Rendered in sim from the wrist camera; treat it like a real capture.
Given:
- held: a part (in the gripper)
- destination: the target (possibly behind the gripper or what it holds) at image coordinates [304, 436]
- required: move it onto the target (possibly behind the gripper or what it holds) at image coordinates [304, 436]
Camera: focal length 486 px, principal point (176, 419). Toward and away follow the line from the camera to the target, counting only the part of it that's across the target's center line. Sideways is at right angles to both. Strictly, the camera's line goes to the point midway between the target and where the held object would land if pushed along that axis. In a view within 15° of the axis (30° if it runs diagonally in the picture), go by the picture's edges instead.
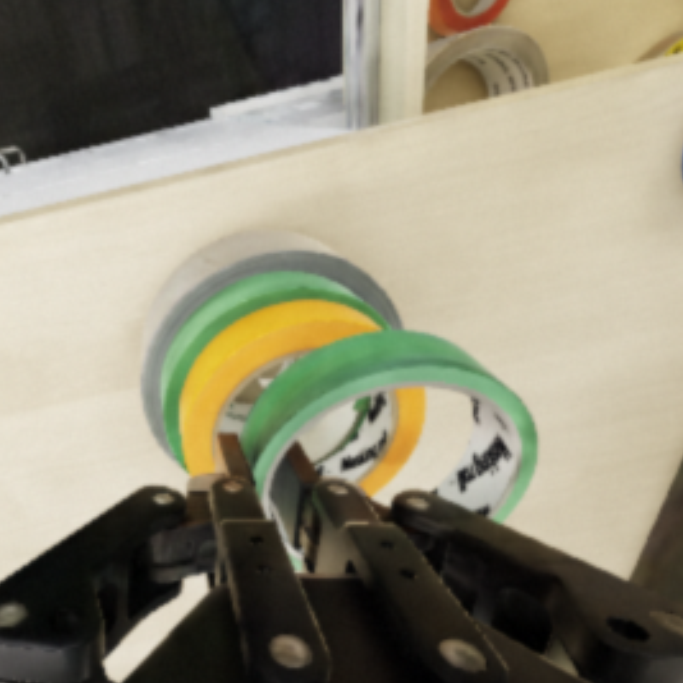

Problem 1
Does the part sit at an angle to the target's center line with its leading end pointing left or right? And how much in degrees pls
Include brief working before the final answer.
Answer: Leading end at (362, 445)
20 mm back along its center line: (382, 481)
If it were straight, that would be at (386, 480)
The difference has a component of 4.0 px left
At about 3.15 px/mm, that's 4.0 / 3.15 = 1.3 mm
Its rear end leans asin(1.3 / 20) = 4° that way, so its leading end points right
Final answer: 4° right
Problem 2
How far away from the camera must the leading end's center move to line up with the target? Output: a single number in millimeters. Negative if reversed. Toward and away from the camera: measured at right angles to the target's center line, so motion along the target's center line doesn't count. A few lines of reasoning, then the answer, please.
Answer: Leading end at (362, 445), target at (304, 436)
Gap along the axis ≈ 29.0 mm
Pushed straight on, it lands at (335, 405)
Its miss has a component of 12.5 px toward the camera
Scale that way ≈ 1.88 px/mm
Offset = 12.5 / 1.88 = 6.6 mm
Final answer: 6.6
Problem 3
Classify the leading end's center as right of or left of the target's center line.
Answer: Right
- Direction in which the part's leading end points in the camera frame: [-0.01, -0.55, 0.84]
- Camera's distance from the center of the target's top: 21.8 cm
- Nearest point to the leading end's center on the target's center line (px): (327, 479)
